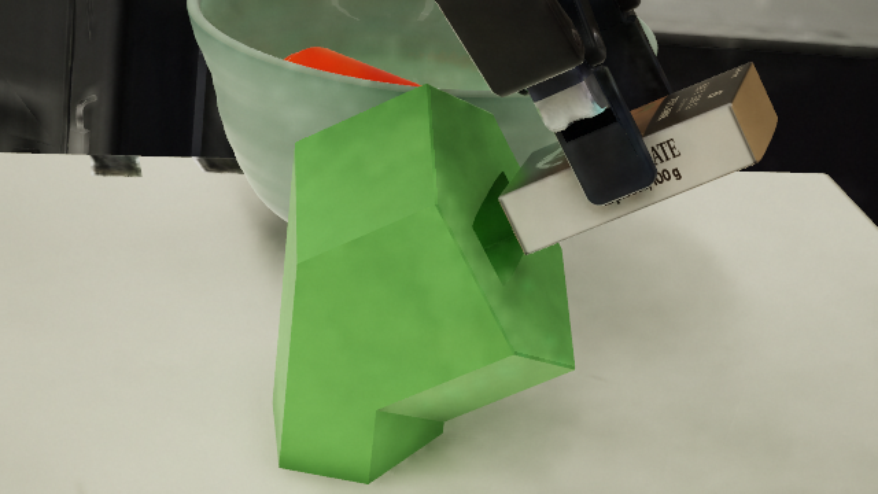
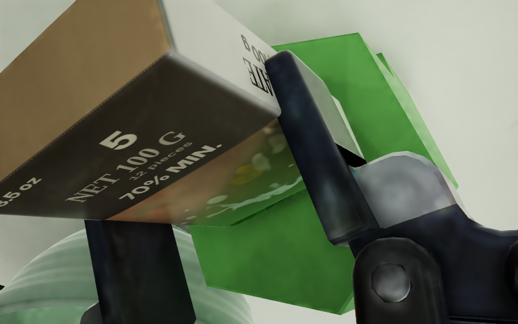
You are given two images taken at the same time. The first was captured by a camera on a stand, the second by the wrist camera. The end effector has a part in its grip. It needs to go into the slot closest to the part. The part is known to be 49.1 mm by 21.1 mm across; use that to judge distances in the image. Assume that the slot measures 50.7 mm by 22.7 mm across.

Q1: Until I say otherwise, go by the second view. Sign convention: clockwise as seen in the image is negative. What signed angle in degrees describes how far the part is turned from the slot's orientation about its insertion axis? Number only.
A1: -3

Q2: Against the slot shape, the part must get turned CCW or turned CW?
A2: CCW

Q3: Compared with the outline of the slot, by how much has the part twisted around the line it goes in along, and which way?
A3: Clockwise, 3°.

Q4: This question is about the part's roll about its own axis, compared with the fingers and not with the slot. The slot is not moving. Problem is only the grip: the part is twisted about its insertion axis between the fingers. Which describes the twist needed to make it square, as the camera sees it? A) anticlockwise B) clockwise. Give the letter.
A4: A

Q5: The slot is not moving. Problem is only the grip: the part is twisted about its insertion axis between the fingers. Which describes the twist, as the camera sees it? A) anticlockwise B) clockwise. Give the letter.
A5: B

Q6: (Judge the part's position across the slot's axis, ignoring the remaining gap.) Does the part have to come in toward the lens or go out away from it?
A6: out
